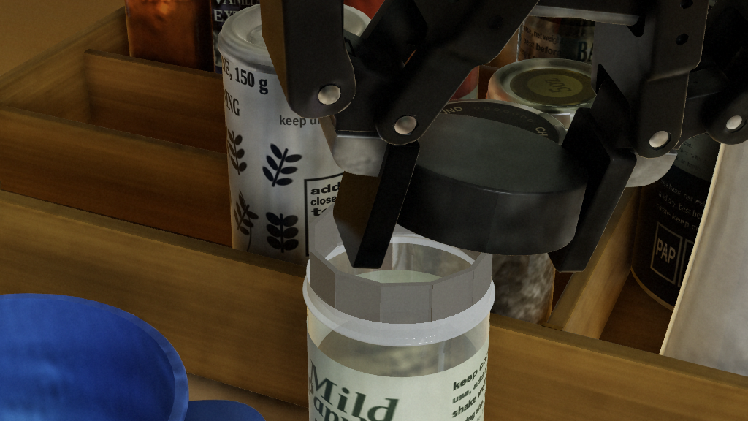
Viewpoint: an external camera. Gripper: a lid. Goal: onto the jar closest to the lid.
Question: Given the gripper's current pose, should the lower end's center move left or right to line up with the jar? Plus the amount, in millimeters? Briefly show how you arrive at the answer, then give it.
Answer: Lower end at (471, 208), jar at (399, 235)
Gap along the axis ≈ 5.4 mm
Pushed straight on, it lands at (470, 227)
Its miss has a component of 70.1 px right
Scale that way ≈ 4.1 px/mm
Offset = 70.1 / 4.1 = 17.1 mm
=> 17.1 mm left
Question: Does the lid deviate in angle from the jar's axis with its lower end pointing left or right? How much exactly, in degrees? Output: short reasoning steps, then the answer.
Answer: Lower end at (471, 208)
10 mm back along its center line: (479, 170)
If it were straight, that would be at (473, 172)
The difference has a component of 6.7 px right
At about 4.19 px/mm, that's 6.7 / 4.19 = 1.6 mm
Its top leans asin(1.6 / 10) = 9° that way, so its lower end points left
=> 9° left
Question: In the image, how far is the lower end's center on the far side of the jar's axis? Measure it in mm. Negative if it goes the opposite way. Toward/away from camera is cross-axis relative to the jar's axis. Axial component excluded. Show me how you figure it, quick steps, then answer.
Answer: Lower end at (471, 208), jar at (399, 235)
Gap along the axis ≈ 5.4 mm
Pushed straight on, it lands at (470, 227)
Its miss has a component of 10.4 px to the far side
Scale that way ≈ 2.12 px/mm
Offset = 10.4 / 2.12 = 4.9 mm
=> 4.9
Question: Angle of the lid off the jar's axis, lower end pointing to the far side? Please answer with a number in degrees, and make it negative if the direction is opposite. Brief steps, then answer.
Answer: Lower end at (471, 208)
10 mm back along its center line: (479, 170)
If it were straight, that would be at (473, 172)
The difference has a component of 2.6 px to the far side
At about 1.98 px/mm, that's 2.6 / 1.98 = 1.3 mm
Its top leans asin(1.3 / 10) = 7° that way, so its lower end points to the near side
=> -7
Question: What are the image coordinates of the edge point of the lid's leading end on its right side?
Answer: (575, 228)
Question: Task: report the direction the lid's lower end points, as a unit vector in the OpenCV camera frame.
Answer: [-0.17, 0.91, 0.38]
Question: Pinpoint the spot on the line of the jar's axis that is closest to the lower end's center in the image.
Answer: (400, 216)
